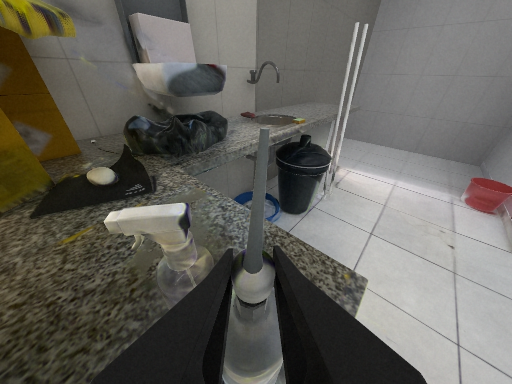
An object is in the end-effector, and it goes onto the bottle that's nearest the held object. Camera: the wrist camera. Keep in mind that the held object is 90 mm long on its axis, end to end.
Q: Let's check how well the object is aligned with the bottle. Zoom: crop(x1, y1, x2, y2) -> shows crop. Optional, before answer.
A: crop(160, 170, 350, 360)
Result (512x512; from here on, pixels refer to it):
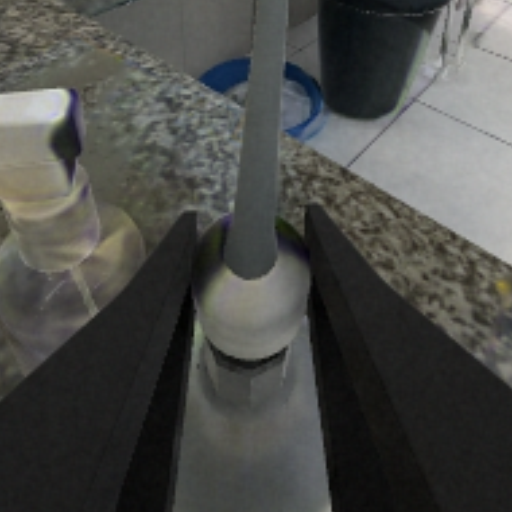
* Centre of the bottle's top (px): [248, 329]
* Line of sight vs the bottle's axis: 27°
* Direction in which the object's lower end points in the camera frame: [-0.01, 0.72, 0.69]
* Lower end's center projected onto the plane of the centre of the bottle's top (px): [250, 307]
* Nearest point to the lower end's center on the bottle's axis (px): [248, 319]
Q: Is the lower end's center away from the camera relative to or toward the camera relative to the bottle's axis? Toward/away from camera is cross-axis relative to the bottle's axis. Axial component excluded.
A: Away
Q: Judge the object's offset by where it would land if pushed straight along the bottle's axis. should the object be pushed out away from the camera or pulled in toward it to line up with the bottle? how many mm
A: pulled in toward the camera, 5.0 mm
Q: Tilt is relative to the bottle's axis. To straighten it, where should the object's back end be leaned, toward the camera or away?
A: It should be leaned away from the camera.
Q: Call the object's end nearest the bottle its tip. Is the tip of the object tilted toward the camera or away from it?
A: away
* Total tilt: 10°
